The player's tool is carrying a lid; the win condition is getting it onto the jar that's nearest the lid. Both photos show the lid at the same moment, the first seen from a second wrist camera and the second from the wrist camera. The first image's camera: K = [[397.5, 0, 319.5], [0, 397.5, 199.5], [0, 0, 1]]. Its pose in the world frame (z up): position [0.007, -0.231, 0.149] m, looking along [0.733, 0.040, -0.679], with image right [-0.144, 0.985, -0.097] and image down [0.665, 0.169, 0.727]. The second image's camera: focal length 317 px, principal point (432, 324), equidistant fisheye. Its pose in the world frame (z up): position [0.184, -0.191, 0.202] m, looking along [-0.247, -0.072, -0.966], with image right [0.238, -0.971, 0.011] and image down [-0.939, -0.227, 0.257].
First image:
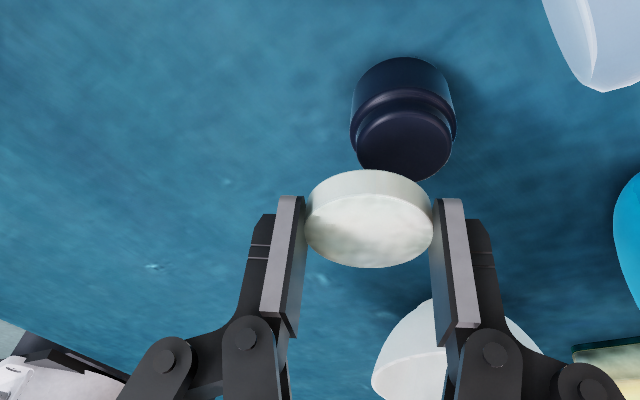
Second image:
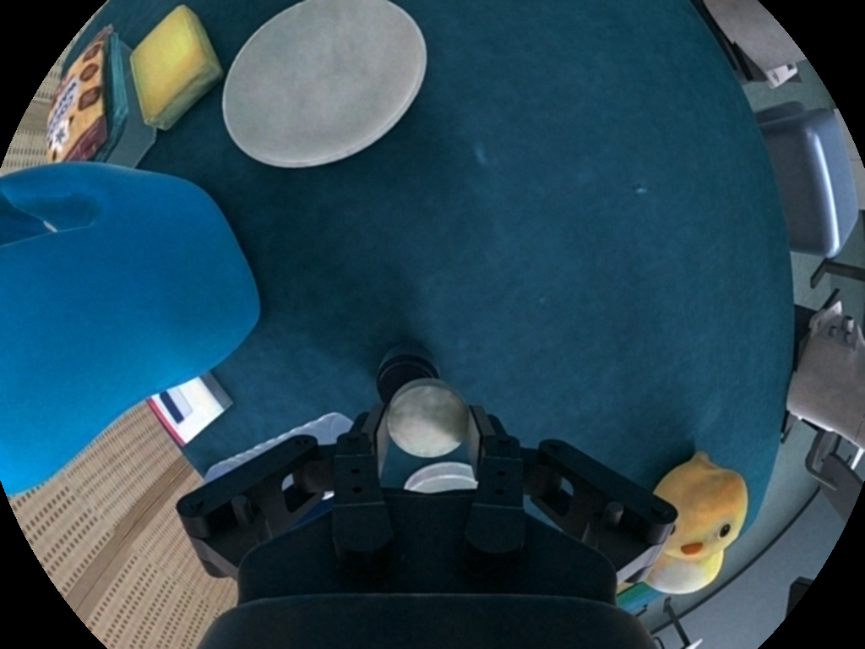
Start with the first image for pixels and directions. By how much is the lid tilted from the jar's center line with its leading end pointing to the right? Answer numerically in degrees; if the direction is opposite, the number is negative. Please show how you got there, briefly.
Leading end at (367, 210)
10 mm back along its center line: (367, 236)
If it were straight, that would be at (367, 234)
The difference has a component of 0.1 px to the right
At about 3.26 px/mm, that's 0.1 / 3.26 = 0.0 mm
Its rear end leans asin(0.0 / 10) = 0° that way
=> 0

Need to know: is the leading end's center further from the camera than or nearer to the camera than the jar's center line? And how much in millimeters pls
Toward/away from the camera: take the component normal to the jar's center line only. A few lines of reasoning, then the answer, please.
The first image: leading end at (367, 210), jar at (403, 152)
The second image: leading end at (428, 414), jar at (407, 392)
Let g be the gap along the axis, d the offset away from the first image's camera, and s the offset to the right in the first image
s ≈ -12.6 mm
In the first image it looks 17.6 mm out along the axis: 0.64 g + 0.76 d + 0.05 s = 17.6
In the second image it looks 9.5 mm out along the axis: 0.46 g - 0.87 d + 0.17 s = 9.5
Solving: g = 27.3 mm, d = 1.0 mm
=> Further, 1.0 mm

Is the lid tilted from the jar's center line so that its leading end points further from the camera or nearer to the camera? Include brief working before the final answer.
If it were straight, the lid would be seen about 48° from end-on
It's seen about 53° from end-on
Its rear end leans 53 - 48 = 5° further from the camera, so its leading end points nearer to the camera
=> Nearer
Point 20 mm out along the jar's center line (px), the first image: (406, 191)
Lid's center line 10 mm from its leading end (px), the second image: (428, 423)
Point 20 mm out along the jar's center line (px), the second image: (404, 409)
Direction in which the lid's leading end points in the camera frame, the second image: [-0.01, -0.18, 0.98]
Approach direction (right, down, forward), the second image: [-0.01, -0.26, 0.97]
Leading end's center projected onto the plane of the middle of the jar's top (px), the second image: (428, 390)
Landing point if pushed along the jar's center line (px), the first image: (368, 156)

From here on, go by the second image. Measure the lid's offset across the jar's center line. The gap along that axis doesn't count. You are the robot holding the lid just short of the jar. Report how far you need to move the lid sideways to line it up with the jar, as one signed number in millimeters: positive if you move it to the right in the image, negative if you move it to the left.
-12.4 mm

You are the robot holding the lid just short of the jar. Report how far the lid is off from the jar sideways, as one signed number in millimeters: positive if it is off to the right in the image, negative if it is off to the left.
+12.4 mm
